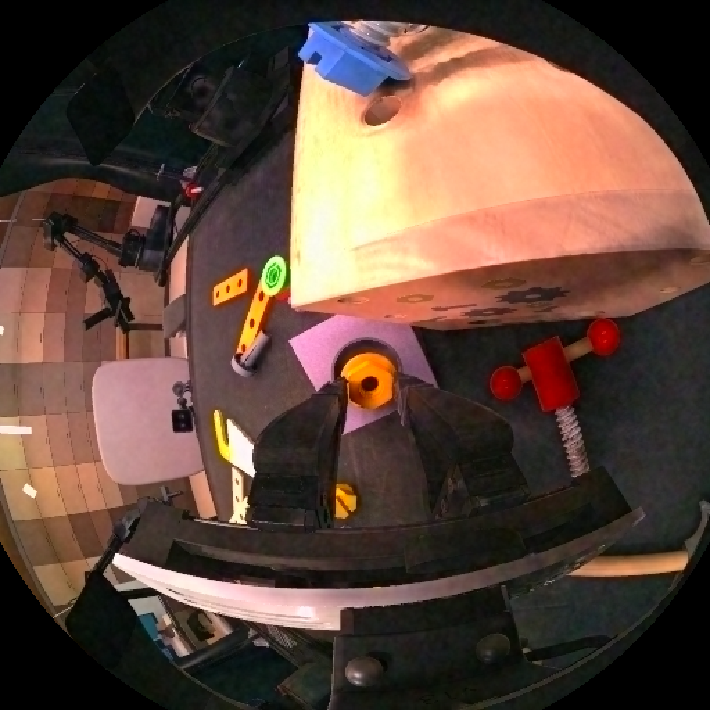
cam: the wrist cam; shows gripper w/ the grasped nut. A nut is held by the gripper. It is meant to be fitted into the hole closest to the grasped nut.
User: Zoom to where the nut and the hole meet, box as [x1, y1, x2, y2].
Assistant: [310, 300, 450, 440]
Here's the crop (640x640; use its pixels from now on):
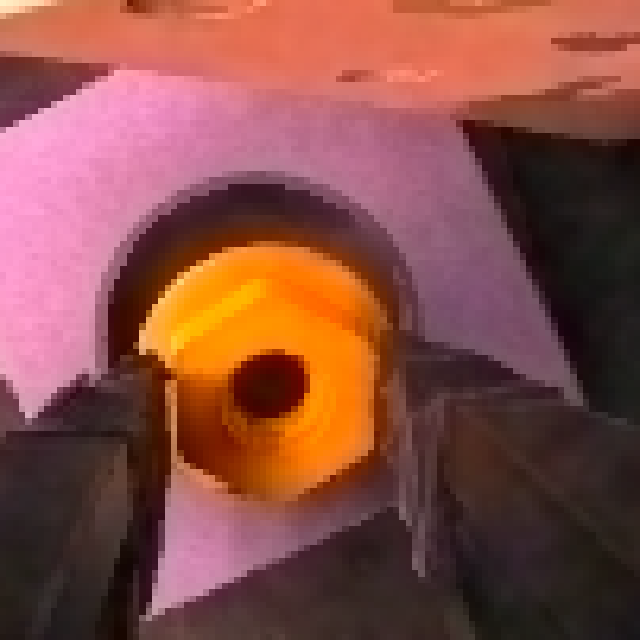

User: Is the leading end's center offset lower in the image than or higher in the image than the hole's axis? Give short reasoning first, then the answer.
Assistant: Leading end at (268, 372), hole at (258, 336)
Gap along the axis ≈ 3.2 mm
Pushed straight in, it lands at (267, 366)
Its miss has a component of 29.5 px toward the bottom of the picture
Scale that way ≈ 7.34 px/mm
Offset = 29.5 / 7.34 = 4.0 mm
Answer: Lower

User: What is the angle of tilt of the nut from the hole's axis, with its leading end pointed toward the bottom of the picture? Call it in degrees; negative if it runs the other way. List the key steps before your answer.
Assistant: Leading end at (268, 372)
10 mm back along its center line: (273, 396)
If it were straight, that would be at (271, 394)
The difference has a component of 1.4 px toward the bottom of the picture
At about 7.84 px/mm, that's 1.4 / 7.84 = 0.2 mm
Its back end leans asin(0.2 / 10) = 1° that way, so its leading end points toward the top of the picture
Answer: -1

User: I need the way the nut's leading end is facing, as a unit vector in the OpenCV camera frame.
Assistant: [-0.01, -0.20, 0.98]
